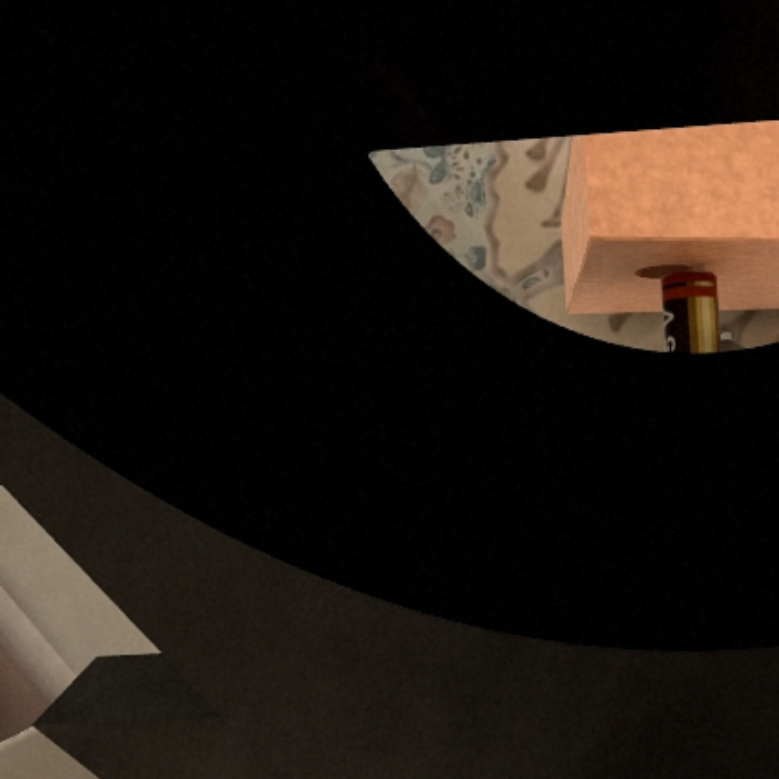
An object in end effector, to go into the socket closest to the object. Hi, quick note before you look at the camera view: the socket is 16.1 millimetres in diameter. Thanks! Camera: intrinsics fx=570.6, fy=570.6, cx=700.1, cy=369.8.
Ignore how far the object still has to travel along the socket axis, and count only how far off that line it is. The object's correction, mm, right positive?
-5.8 mm

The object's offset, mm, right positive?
5.8 mm
